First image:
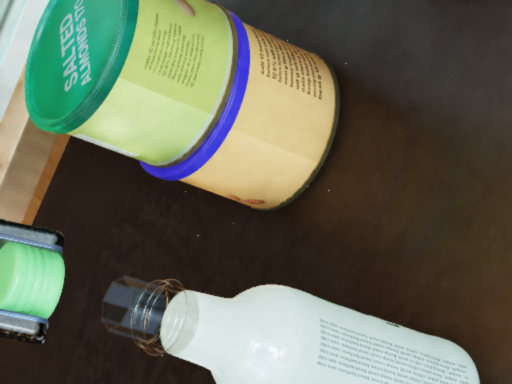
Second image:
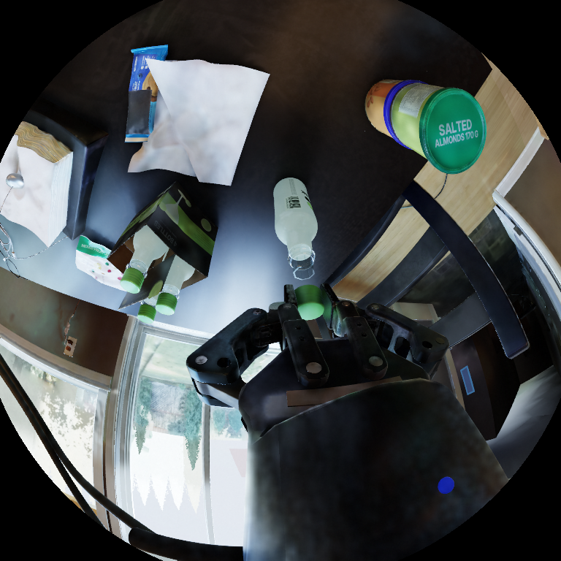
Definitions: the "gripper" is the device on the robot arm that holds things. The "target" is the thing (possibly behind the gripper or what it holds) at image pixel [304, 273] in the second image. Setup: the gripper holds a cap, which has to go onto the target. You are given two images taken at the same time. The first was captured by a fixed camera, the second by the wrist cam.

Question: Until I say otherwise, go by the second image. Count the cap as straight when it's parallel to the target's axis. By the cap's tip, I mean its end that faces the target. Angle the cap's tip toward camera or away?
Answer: toward
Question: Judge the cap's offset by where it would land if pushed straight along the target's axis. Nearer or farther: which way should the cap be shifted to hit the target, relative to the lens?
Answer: Farther
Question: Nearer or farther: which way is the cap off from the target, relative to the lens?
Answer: Nearer
